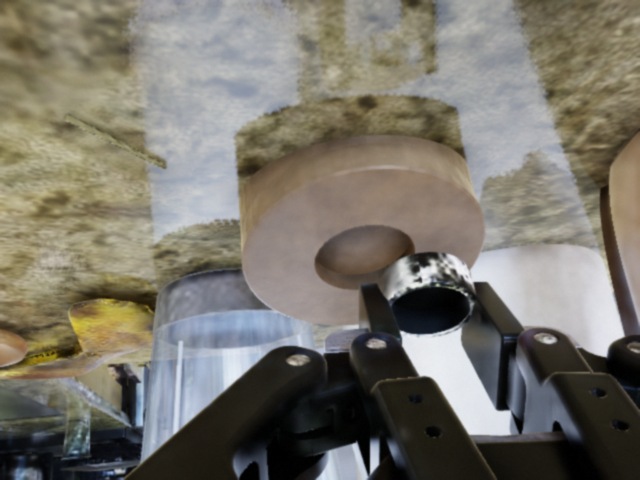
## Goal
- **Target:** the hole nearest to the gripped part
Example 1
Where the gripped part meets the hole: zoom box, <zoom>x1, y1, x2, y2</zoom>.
<zoom>250, 90, 550, 390</zoom>
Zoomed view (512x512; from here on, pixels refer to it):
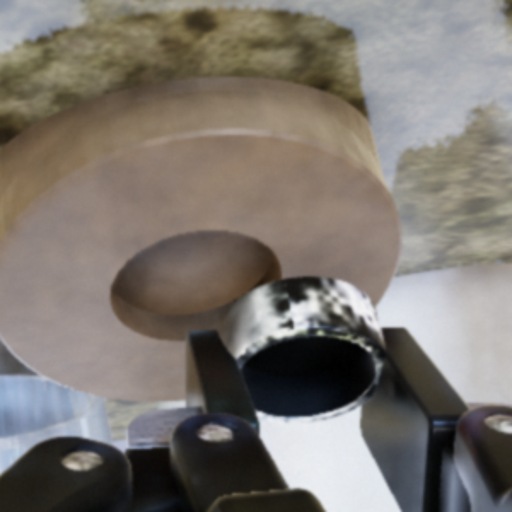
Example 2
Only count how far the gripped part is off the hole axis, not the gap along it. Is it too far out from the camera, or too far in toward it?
Too far in toward the camera, 3 mm.
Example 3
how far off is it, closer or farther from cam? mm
closer, 3 mm
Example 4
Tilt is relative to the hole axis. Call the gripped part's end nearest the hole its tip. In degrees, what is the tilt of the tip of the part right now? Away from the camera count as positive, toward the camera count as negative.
+3°
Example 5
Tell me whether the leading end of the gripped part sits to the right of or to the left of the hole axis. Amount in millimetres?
16 mm right
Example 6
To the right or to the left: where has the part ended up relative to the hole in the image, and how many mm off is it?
To the right, 16 mm
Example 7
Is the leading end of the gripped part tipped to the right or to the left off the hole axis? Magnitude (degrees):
5° right
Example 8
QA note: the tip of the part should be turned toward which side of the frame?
Left
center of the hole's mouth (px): [196, 289]
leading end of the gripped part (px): [296, 327]
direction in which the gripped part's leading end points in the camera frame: [-0.02, -0.74, 0.67]
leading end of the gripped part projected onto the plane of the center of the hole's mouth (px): [276, 260]
